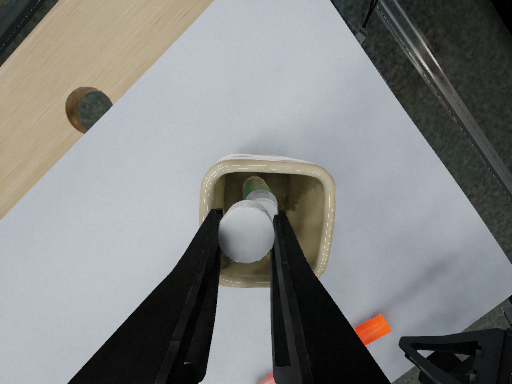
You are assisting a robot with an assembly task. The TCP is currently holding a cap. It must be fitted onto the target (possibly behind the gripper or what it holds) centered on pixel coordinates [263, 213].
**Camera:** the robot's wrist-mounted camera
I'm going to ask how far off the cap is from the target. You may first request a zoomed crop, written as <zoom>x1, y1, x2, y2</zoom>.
<zoom>190, 170, 300, 280</zoom>
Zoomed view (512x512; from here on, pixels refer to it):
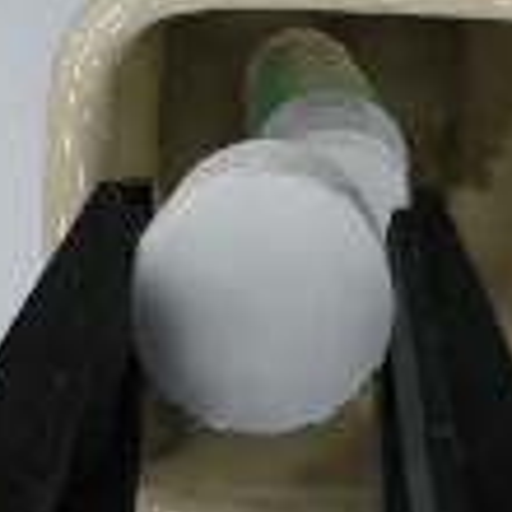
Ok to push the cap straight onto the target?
No. Swing the cap's rear end 8.0° away from the camera, pivoting on its leading end. Shift the cap 10.2 mm right and 3.7 mm away from the camera. Then slide it straight on.
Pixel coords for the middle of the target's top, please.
[341, 204]
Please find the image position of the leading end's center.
[268, 245]
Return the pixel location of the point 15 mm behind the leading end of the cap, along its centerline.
[265, 276]
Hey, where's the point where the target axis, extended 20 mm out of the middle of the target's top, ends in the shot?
[358, 255]
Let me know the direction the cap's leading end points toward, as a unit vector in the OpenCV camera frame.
[-0.02, -0.07, 1.00]
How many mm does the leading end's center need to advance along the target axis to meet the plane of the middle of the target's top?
20.2 mm
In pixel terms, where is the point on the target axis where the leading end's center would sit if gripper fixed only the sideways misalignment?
[359, 256]
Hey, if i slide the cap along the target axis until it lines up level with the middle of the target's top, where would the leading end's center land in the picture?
[263, 194]
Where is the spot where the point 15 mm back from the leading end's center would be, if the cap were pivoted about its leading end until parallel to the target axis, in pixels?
[272, 295]
